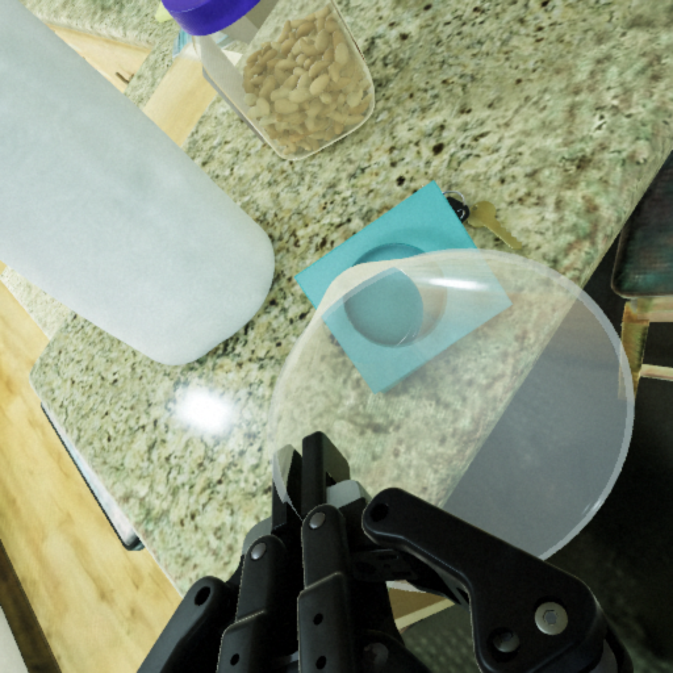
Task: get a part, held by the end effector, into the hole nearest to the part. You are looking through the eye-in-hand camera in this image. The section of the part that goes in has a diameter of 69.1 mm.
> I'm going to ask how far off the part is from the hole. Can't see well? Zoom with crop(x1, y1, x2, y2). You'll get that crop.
crop(190, 200, 520, 530)
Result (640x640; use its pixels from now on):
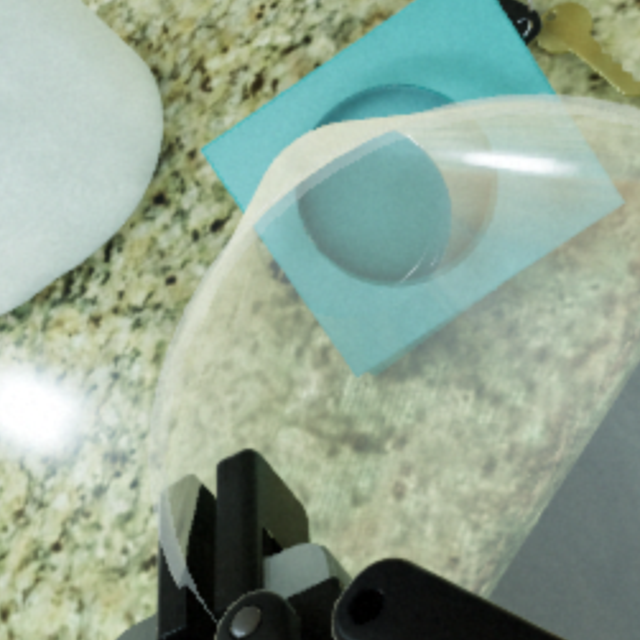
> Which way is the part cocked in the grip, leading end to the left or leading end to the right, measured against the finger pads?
left
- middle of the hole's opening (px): [396, 187]
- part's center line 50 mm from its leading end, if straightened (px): [361, 236]
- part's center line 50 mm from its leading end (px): [373, 253]
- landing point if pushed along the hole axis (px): [350, 218]
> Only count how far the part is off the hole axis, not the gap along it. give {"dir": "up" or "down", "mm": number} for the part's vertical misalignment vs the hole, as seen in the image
{"dir": "down", "mm": 11}
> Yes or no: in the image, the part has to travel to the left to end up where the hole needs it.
No
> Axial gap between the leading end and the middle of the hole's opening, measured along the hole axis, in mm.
Can't tell exactly when looking along the axis: about 0 to 10 mm. A look from the side would help.
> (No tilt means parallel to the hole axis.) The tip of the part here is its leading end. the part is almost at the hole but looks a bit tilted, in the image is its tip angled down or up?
its tip is angled up.
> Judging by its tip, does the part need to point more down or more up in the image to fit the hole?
down
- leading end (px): [351, 219]
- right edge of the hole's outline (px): [498, 187]
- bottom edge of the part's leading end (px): [348, 308]
